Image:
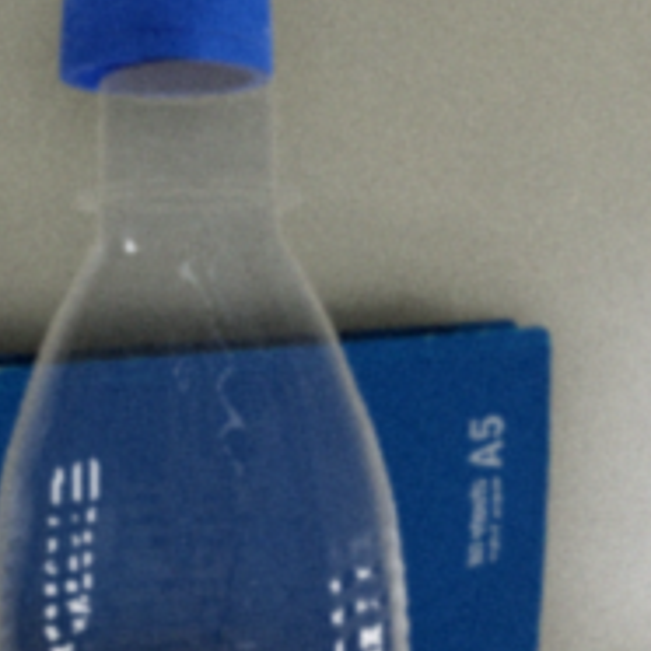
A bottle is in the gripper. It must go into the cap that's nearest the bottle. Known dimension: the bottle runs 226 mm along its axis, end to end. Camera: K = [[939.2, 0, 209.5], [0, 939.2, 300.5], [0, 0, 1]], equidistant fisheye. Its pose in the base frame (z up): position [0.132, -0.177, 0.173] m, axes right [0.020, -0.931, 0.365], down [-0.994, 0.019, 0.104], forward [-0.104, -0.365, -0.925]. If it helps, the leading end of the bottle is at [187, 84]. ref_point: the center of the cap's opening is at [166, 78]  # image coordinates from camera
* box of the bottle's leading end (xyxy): [100, 60, 274, 105]
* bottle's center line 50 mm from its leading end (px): [192, 434]
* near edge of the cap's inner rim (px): [165, 60]
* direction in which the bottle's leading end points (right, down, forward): [-0.02, -1.00, 0.03]
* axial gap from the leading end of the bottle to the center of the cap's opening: 1.5 mm
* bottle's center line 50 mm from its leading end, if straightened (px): [188, 430]
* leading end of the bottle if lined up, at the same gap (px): [166, 88]
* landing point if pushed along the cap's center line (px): [187, 74]
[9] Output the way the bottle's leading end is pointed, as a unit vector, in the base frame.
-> [0.99, -0.01, -0.14]
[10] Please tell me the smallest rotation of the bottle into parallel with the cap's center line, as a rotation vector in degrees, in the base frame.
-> [0, -4, 1]
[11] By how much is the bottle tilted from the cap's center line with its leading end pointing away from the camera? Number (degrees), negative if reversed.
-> 4
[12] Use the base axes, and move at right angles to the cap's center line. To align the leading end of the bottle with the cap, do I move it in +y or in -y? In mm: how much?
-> +y, 1.9 mm
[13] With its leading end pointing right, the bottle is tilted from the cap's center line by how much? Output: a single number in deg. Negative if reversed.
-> -1
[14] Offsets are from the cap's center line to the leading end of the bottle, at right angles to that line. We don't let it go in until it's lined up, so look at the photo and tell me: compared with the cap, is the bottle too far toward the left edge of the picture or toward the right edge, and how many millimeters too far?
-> Toward the right edge, 3.0 mm
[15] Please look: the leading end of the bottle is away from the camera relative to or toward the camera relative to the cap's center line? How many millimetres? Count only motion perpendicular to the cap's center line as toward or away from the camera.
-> Hard to tell from this view: probably between 13.0 mm toward and 1.0 mm toward. A closer look or another angle would help.
